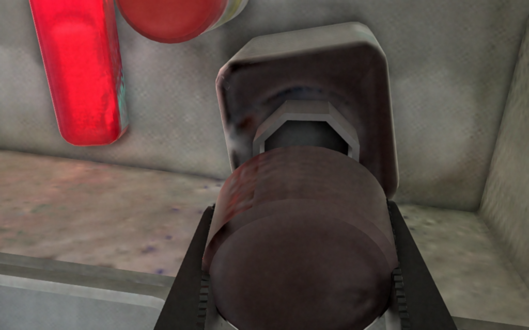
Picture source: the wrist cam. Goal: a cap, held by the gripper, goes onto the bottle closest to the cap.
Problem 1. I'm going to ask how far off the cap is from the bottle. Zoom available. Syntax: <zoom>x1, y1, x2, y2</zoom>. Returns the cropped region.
<zoom>120, 10, 440, 330</zoom>
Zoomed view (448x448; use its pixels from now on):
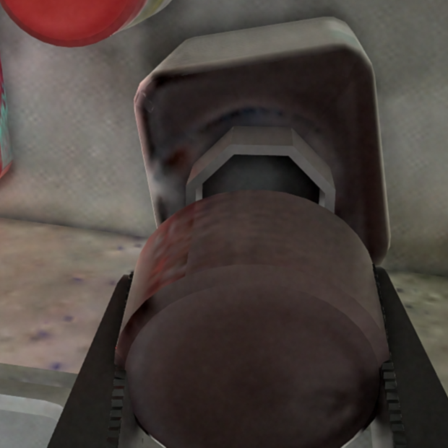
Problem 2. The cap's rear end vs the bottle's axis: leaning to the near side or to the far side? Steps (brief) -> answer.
If it were straight, the cap would be seen about 24° from end-on
It's seen about 37° from end-on
Its rear end leans 37 - 24 = 13° to the far side, so its leading end points to the near side
Answer: Far side
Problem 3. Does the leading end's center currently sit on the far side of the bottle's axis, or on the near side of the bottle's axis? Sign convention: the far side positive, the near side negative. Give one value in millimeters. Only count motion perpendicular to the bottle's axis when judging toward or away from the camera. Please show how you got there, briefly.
Leading end at [253, 291], bottle at [259, 216]
Gap along the axis ≈ 25.2 mm
Pushed straight on, it lands at [257, 219]
Its miss has a component of 2.5 px to the far side
Scale that way ≈ 6.64 px/mm
Offset = 2.5 / 6.64 = 0.4 mm
Answer: +0.4
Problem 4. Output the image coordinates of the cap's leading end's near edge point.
[260, 186]
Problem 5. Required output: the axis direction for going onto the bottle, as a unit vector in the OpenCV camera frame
[0.08, -0.32, 0.94]
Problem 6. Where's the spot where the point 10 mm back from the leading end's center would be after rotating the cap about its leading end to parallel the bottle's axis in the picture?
[251, 331]
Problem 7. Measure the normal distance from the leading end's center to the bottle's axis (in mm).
0.4
